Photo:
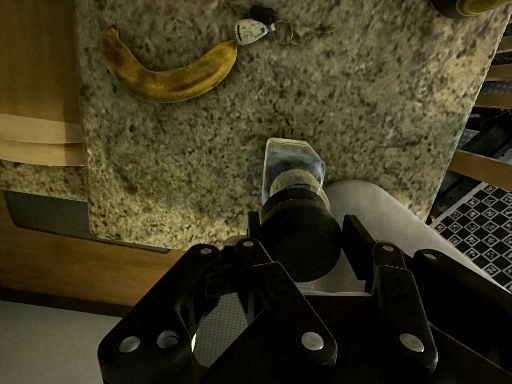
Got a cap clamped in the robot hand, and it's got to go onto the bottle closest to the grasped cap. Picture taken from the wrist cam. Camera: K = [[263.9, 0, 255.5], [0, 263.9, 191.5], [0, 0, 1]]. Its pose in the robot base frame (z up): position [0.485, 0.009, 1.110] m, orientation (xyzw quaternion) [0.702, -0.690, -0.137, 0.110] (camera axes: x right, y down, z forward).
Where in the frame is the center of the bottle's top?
(300, 212)
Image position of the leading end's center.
(293, 216)
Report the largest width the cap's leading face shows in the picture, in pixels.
67
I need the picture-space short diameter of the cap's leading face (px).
54
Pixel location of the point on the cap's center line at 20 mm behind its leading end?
(297, 233)
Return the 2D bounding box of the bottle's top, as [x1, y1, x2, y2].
[271, 185, 329, 237]
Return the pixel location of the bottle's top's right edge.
(329, 205)
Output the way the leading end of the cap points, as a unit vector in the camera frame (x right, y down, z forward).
[-0.01, -0.49, 0.87]
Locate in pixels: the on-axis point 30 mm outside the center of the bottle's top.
(306, 232)
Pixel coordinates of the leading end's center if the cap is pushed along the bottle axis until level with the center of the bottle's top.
(293, 213)
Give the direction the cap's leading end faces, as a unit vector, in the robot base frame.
[0.16, 0.05, -0.99]
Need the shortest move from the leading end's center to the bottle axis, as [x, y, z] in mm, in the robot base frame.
[0.8, -5.4, 0.0]
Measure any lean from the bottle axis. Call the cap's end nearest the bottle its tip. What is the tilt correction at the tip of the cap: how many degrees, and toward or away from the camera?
9.6° away from the camera
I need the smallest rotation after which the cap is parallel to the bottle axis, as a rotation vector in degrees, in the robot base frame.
[-3, 9, 0]
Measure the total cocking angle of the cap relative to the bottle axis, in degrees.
9.6
